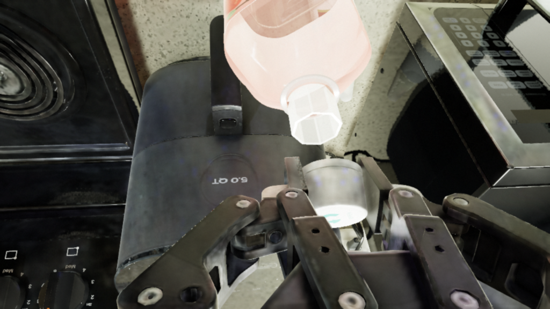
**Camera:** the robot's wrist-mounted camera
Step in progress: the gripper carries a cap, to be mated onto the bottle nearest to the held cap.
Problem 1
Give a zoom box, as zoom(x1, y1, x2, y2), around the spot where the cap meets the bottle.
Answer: zoom(230, 80, 400, 250)
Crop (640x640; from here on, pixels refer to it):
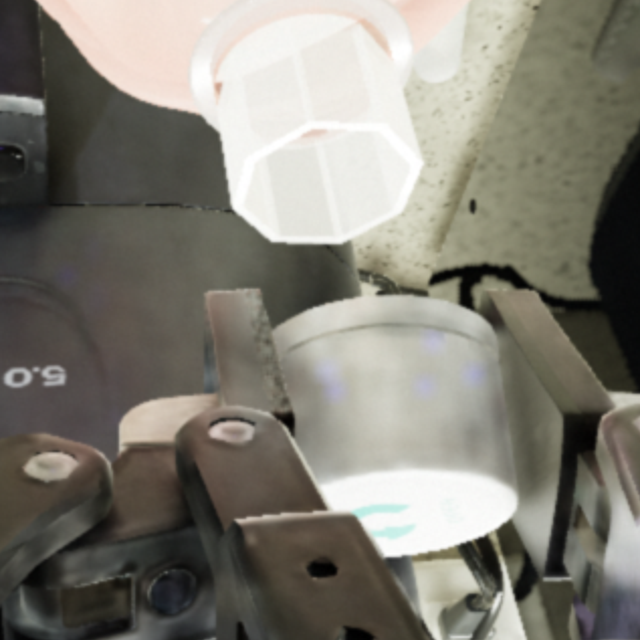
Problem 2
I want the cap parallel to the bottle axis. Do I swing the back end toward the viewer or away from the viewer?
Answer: Toward
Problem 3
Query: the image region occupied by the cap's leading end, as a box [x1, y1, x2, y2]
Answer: [257, 292, 496, 404]
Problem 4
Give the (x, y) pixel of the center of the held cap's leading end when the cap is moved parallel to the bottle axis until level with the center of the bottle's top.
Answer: [346, 228]
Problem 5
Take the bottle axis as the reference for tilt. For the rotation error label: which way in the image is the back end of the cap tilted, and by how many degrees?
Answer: Left, 5.5°
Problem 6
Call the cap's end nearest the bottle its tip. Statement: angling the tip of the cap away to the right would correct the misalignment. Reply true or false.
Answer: false
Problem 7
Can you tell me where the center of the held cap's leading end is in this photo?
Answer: [375, 352]
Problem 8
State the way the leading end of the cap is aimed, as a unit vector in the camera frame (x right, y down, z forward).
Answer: [-0.02, -0.86, 0.52]
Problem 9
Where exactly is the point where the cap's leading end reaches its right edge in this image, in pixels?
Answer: [497, 336]
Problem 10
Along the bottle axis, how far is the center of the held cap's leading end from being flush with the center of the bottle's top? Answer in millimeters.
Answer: 21.2 mm
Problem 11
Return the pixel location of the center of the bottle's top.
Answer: [326, 186]
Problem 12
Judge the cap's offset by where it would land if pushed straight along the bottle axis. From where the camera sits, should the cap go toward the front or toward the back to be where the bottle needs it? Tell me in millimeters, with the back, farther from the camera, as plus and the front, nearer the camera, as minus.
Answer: -10.2 mm
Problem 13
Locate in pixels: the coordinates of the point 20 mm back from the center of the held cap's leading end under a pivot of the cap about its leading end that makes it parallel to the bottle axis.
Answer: [406, 487]
